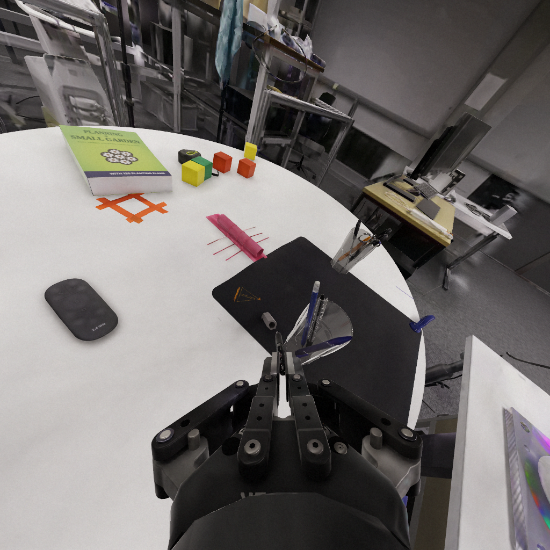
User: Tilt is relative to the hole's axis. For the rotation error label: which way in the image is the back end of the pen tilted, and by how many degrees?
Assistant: Left, 11°

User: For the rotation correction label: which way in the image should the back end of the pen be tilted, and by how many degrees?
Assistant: Right, 11°

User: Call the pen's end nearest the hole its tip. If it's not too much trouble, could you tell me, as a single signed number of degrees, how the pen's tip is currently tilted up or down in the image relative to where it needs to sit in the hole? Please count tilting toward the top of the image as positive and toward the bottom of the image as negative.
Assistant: -3°

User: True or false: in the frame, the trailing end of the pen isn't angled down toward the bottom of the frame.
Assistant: True
